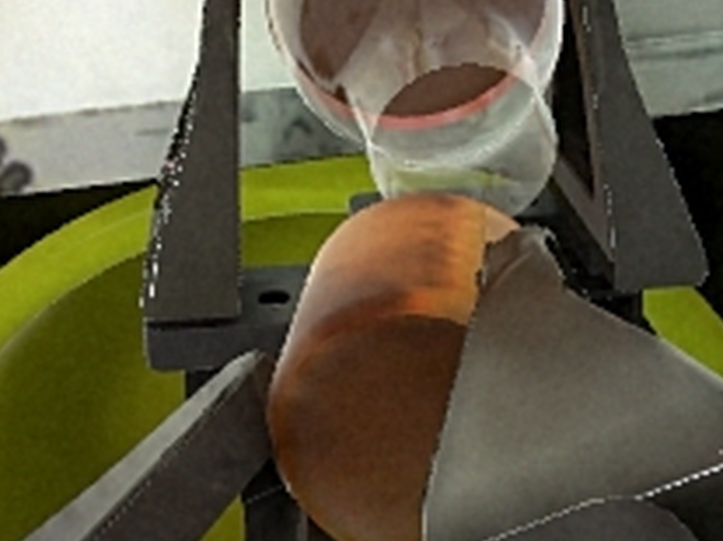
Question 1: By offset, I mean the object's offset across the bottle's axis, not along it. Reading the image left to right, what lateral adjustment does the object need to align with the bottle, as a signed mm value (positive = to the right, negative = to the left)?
+9.7 mm

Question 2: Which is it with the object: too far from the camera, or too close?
Too far from the camera, 7.2 mm.

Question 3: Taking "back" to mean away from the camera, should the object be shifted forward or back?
forward

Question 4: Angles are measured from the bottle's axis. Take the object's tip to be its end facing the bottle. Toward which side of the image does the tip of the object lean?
Right

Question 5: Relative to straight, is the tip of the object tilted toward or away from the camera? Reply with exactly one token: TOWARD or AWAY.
AWAY
